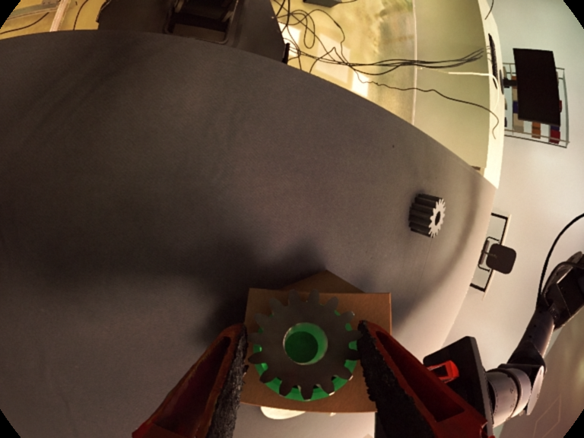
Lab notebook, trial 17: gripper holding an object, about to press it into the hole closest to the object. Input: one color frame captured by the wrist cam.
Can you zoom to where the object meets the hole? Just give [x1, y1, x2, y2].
[220, 270, 370, 420]
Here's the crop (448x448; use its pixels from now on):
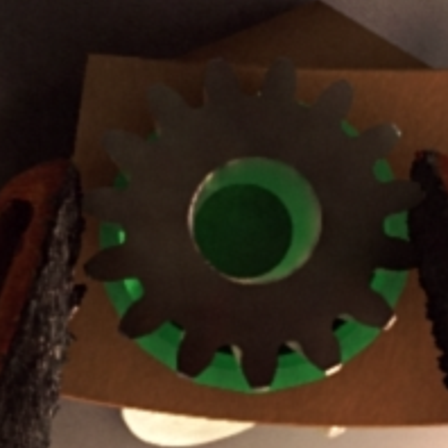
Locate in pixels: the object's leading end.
(243,231)
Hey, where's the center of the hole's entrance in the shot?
(253,243)
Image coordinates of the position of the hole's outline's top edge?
(251,113)
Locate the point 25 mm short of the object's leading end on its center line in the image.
(255,220)
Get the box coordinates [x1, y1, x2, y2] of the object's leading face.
[104, 101, 378, 365]
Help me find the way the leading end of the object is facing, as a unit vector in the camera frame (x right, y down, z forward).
[-0.02, 0.55, 0.83]
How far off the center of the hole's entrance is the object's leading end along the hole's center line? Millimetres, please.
Can't tell exactly when looking along the axis: about 3 to 16 mm. A look from the side would settle it.
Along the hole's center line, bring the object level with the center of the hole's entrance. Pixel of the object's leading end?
(246,232)
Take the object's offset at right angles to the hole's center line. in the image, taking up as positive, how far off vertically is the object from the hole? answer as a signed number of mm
+2.0 mm
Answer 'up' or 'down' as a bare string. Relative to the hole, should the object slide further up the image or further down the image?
down
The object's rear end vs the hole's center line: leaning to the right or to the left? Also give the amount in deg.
Right, 7.7°
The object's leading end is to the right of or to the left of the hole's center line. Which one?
Left
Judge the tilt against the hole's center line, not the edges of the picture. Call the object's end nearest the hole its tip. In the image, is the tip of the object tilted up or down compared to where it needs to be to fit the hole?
down
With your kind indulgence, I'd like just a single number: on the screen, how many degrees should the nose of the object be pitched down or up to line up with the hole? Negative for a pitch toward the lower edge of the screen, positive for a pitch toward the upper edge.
+1.9°
